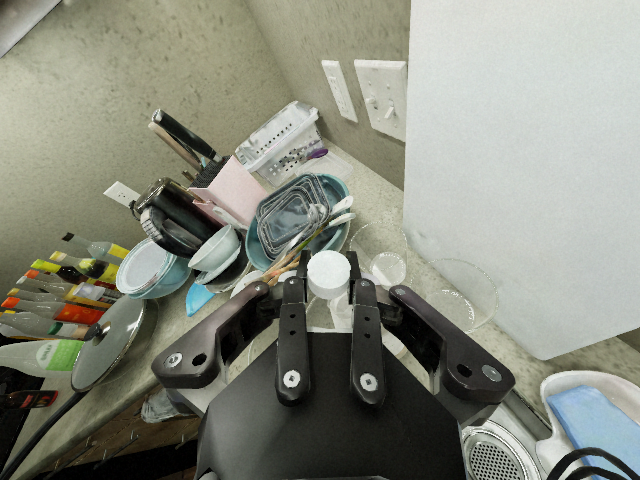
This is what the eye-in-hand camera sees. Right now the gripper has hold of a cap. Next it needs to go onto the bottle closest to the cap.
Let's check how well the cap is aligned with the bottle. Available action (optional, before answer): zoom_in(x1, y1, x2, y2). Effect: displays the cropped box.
zoom_in(270, 230, 380, 340)
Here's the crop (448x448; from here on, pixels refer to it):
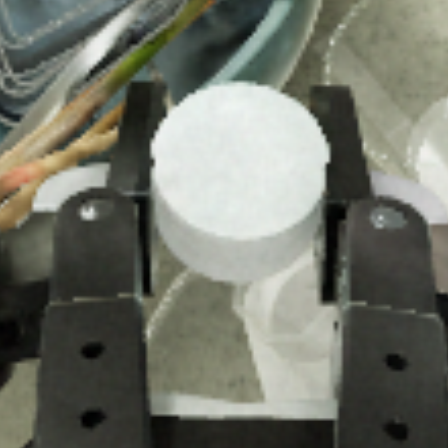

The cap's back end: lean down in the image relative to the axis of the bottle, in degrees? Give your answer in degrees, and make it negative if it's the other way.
-3

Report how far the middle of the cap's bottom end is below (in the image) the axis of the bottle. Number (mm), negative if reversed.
-2.8

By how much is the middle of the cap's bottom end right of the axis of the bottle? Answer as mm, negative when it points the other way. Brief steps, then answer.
Leading end at [237, 202], bottle at [284, 284]
Gap along the axis ≈ 38.2 mm
Pushed straight on, it lands at [310, 267]
Its miss has a component of 27.6 px right
Scale that way ≈ 4.41 px/mm
Offset = 27.6 / 4.41 = 6.3 mm
Final answer: +6.3

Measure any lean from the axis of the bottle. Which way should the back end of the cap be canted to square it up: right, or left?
It should be canted left.

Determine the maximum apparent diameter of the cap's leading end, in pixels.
168 px

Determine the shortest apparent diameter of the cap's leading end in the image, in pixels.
152 px

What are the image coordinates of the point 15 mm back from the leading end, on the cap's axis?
[240, 161]

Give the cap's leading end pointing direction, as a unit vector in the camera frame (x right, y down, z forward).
[0.00, 0.61, 0.79]

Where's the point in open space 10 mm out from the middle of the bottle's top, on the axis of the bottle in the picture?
[266, 270]

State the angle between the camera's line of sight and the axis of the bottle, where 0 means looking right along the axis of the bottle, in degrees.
27 degrees

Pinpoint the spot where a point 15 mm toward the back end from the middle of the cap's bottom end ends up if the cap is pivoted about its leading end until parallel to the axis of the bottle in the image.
[200, 169]

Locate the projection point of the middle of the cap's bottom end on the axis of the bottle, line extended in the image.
[206, 222]
